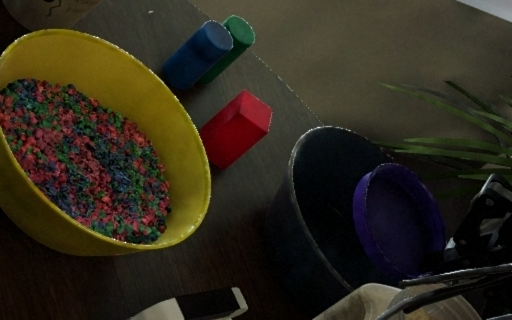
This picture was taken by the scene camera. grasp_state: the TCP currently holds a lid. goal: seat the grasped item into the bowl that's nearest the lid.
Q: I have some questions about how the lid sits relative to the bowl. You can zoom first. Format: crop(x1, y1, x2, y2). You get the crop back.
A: crop(202, 10, 512, 320)
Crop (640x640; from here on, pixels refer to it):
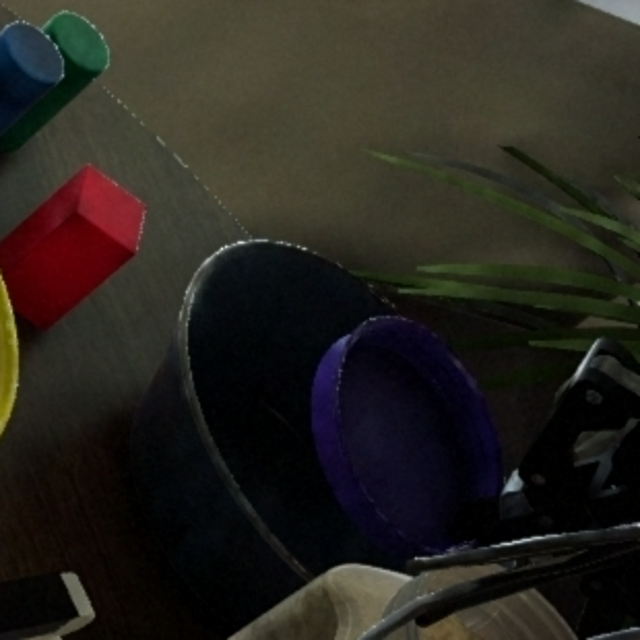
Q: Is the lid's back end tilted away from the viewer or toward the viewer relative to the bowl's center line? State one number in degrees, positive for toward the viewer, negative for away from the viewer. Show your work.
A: If it were straight, the lid would be seen about 57° from end-on
It's seen about 53° from end-on
Its back end leans 57 - 53 = 4° toward the viewer, so its leading end points away from the viewer
So: 4
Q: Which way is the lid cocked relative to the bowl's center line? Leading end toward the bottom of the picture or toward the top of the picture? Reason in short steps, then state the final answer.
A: Leading end at (391, 447)
10 mm back along its center line: (411, 439)
If it were straight, that would be at (409, 434)
The difference has a component of 5.2 px toward the bottom of the picture
At about 2.68 px/mm, that's 5.2 / 2.68 = 1.9 mm
Its back end leans asin(1.9 / 10) = 11° that way, so its leading end points toward the top of the picture
So: up
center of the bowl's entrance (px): (353, 434)
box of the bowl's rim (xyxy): [185, 250, 511, 632]
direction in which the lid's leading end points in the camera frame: [-0.68, 0.33, 0.65]
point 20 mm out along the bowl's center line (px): (389, 408)
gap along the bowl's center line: 12.0 mm
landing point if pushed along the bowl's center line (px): (369, 463)
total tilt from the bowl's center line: 12°
